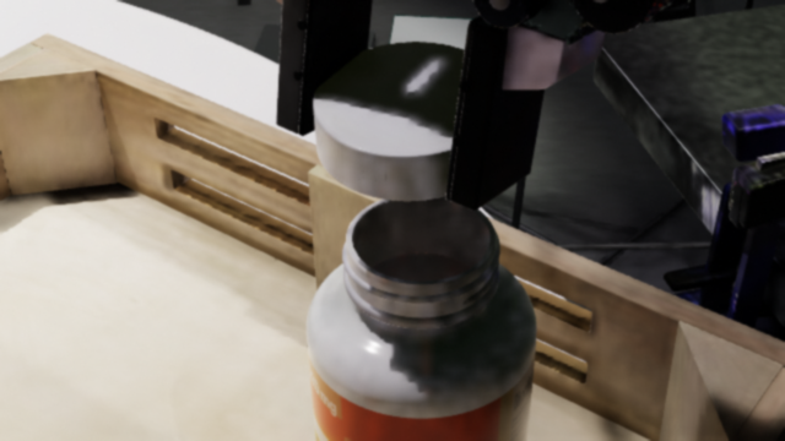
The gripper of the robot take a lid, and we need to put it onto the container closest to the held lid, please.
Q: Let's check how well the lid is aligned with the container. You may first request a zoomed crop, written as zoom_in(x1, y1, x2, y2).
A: zoom_in(250, 41, 650, 441)
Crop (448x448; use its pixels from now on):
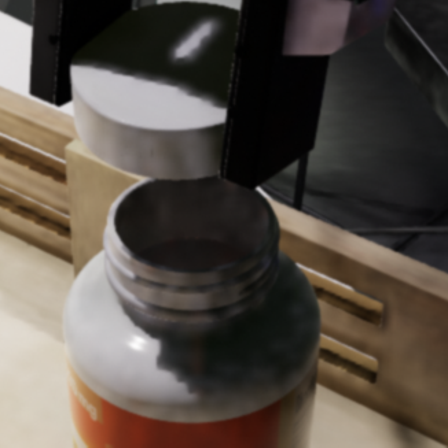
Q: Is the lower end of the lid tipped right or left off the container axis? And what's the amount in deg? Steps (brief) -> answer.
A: Lower end at [181, 110]
10 mm back along its center line: [179, 66]
If it were straight, that would be at [181, 64]
The difference has a component of 2.0 px left
At about 5.53 px/mm, that's 2.0 / 5.53 = 0.4 mm
Its back end leans asin(0.4 / 10) = 2° that way, so its lower end points right
=> 2 degrees right
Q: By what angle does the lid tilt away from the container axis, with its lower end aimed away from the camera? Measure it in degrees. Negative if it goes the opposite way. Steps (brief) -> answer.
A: Lower end at [181, 110]
10 mm back along its center line: [179, 66]
If it were straight, that would be at [181, 64]
The difference has a component of 2.1 px closer to the camera
At about 2.95 px/mm, that's 2.1 / 2.95 = 0.7 mm
Its back end leans asin(0.7 / 10) = 4° that way, so its lower end points farther from the camera
=> 4
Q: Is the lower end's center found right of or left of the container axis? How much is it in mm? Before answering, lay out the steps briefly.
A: Lower end at [181, 110], container at [191, 218]
Gap along the axis ≈ 34.3 mm
Pushed straight on, it lands at [182, 251]
Its miss has a component of 8.7 px left
Scale that way ≈ 4.91 px/mm
Offset = 8.7 / 4.91 = 1.8 mm
=> 1.8 mm left
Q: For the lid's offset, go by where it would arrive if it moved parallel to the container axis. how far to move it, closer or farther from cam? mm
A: farther, 10.9 mm
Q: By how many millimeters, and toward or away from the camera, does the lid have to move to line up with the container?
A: 10.9 mm away from the camera.
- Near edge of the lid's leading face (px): [181, 180]
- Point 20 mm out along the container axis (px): [190, 139]
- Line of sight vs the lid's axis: 52 degrees
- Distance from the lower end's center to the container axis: 11.0 mm
